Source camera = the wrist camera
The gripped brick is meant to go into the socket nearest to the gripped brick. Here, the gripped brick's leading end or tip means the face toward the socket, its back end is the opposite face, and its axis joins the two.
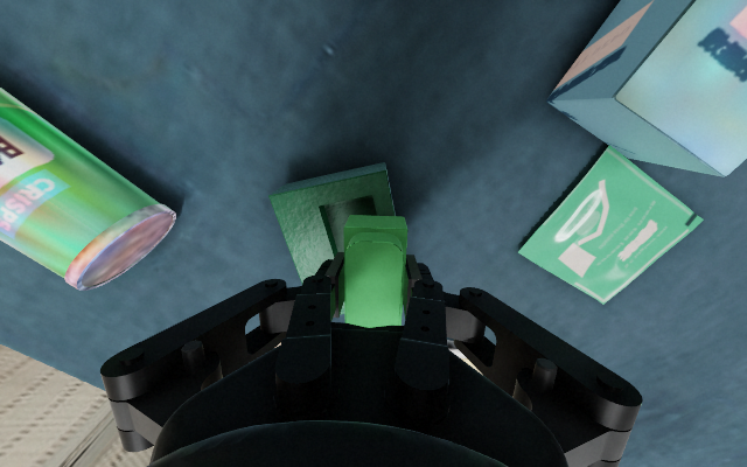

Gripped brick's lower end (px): [375, 265]
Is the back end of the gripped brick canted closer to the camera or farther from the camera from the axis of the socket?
Closer
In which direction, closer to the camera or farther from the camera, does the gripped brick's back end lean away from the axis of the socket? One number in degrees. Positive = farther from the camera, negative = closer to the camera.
-4
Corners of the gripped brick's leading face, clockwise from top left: [349, 214], [404, 216], [398, 310], [349, 308]
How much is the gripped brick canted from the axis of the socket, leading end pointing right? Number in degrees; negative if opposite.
1
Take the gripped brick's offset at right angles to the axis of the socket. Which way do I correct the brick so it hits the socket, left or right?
left
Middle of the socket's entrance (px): [357, 247]
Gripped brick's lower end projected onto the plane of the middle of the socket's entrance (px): [375, 251]
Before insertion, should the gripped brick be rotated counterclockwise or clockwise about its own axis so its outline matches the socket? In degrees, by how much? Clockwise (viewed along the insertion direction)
Counterclockwise, 14°
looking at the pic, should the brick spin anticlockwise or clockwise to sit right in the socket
anticlockwise
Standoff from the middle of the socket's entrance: 18.9 mm
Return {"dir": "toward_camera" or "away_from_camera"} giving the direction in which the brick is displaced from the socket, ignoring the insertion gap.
{"dir": "away_from_camera"}
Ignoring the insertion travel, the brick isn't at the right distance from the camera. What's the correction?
Bring it closer to the camera.
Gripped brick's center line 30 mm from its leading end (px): [373, 292]
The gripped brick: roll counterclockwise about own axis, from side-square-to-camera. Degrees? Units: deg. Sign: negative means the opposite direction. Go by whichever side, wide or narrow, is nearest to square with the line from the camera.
2
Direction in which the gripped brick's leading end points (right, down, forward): [0.04, -0.33, 0.94]
